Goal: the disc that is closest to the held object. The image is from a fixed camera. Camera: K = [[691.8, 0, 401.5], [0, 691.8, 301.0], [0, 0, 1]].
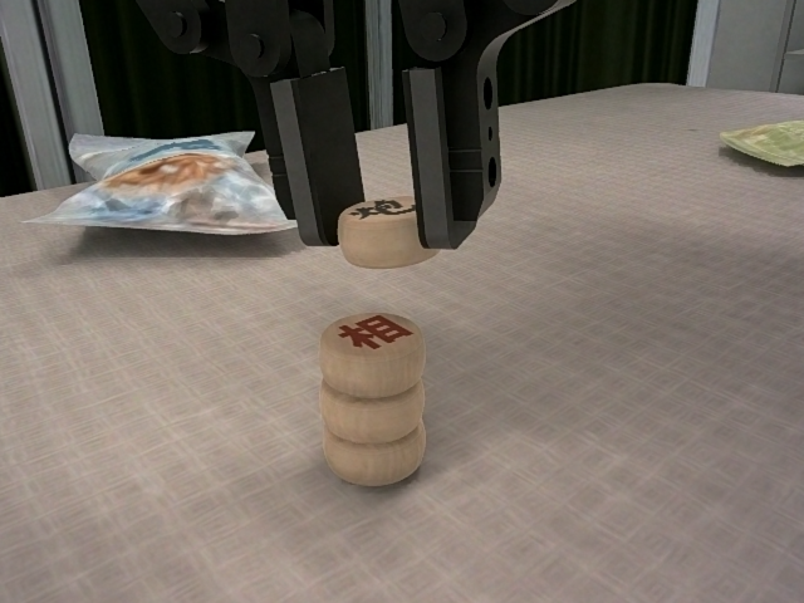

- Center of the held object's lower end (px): (393, 253)
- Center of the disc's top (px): (371, 332)
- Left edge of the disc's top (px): (320, 333)
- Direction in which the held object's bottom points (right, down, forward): [0.11, 0.92, 0.39]
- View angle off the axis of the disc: 63°
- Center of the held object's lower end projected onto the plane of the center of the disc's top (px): (395, 309)
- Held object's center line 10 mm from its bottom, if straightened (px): (393, 211)
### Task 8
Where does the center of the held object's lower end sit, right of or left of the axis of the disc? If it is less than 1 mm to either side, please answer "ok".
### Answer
Right
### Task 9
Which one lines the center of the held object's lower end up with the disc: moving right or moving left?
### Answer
Left
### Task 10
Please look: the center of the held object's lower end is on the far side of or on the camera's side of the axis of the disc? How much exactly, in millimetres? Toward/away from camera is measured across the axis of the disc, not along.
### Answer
11.9 mm to the far side
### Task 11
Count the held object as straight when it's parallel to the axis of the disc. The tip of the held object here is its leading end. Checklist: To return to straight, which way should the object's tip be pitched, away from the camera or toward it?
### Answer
The tip should be pitched 2° away from the camera.
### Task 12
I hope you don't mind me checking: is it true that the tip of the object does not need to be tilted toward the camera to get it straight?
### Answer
Yes
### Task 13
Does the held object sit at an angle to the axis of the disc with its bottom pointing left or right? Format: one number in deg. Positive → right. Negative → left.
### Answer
5
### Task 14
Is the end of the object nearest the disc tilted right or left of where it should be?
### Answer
right
